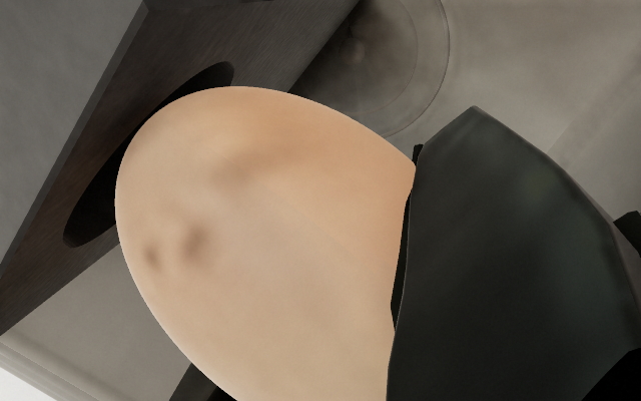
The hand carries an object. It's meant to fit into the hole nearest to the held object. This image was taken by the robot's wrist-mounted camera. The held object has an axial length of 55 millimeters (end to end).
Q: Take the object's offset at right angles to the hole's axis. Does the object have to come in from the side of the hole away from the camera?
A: No
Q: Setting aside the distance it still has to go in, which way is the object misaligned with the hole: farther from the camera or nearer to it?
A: Nearer
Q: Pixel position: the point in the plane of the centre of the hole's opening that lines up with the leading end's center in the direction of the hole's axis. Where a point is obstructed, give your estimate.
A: (137, 118)
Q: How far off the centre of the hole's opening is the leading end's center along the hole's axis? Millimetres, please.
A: 1 mm
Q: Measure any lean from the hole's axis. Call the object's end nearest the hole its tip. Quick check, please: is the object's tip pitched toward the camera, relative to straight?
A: Yes
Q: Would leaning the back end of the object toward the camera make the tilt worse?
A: No
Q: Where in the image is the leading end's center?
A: (144, 124)
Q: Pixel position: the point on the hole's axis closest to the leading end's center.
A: (160, 161)
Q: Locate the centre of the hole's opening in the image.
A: (155, 156)
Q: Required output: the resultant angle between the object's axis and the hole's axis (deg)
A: 8°
